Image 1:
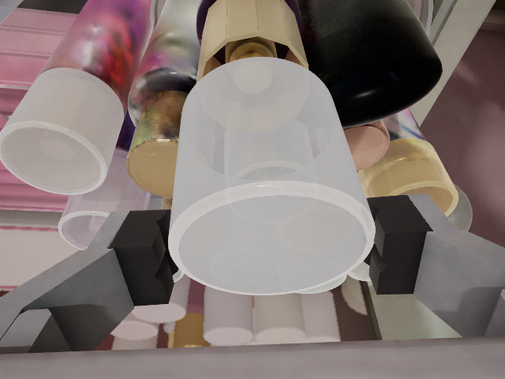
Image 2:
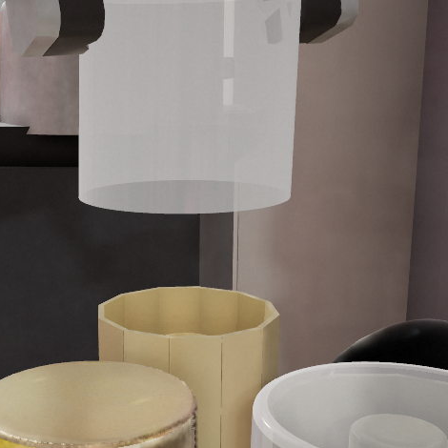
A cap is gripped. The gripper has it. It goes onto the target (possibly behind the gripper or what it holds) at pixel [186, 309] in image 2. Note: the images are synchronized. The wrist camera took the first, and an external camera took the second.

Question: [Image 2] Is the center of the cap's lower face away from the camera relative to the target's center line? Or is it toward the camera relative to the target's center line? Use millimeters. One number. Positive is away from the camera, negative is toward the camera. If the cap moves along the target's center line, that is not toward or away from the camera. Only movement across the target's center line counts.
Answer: 3
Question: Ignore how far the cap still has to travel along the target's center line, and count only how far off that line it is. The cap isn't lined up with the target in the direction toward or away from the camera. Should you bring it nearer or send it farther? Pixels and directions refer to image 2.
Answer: Nearer
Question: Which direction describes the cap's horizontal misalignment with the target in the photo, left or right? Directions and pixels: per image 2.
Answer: Left
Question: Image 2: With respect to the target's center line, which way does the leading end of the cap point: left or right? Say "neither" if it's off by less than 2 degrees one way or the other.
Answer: neither
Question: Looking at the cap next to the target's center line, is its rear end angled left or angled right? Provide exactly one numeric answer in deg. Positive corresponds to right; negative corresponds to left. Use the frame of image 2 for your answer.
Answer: 1
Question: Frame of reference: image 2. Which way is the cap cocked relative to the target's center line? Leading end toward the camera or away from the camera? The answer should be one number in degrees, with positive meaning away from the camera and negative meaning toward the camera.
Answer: 0
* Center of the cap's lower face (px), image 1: [258, 128]
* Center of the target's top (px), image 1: [253, 89]
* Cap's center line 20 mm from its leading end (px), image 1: [262, 173]
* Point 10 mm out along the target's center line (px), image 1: [254, 105]
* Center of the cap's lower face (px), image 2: [183, 195]
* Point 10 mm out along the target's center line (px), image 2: [186, 268]
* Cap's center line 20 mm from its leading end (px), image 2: [184, 108]
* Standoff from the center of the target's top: 27 mm
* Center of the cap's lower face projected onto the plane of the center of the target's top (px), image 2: [182, 305]
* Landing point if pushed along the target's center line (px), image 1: [255, 81]
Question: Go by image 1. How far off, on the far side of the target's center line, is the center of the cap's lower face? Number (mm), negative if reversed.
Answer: -3
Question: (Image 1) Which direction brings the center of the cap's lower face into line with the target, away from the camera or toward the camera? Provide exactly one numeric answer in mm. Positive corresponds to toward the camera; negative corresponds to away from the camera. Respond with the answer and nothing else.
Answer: -3
